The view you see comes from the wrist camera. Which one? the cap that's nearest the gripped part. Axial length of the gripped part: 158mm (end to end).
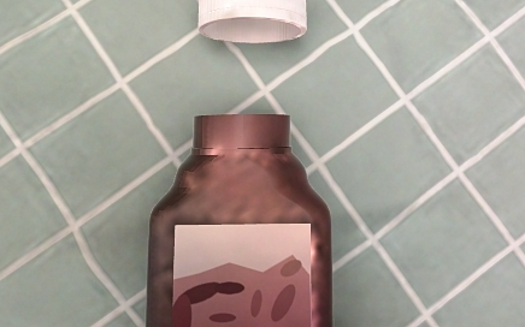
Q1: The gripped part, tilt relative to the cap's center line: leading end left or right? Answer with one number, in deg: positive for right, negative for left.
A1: -1

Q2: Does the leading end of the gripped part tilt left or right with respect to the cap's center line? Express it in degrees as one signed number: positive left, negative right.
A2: 1

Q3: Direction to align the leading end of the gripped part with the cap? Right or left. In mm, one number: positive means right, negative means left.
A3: 3.6

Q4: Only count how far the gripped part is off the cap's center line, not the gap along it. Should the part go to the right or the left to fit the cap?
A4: It should go to the right.

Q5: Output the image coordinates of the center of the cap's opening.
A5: (252, 32)

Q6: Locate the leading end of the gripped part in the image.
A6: (242, 115)

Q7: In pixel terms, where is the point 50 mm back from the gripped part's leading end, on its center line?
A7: (242, 254)

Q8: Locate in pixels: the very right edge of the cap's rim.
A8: (301, 32)

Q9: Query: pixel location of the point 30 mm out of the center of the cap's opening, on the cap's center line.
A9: (251, 111)

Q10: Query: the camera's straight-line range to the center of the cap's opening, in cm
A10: 14.4 cm

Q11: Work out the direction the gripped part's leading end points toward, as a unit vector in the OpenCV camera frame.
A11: [-0.01, -0.99, 0.12]

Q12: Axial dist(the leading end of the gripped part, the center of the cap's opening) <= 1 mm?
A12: No

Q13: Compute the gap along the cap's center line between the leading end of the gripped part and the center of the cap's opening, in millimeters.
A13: 31.8 mm

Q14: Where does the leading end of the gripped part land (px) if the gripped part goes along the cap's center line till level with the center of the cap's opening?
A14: (242, 33)

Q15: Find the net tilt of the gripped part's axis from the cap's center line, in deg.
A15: 1 degree
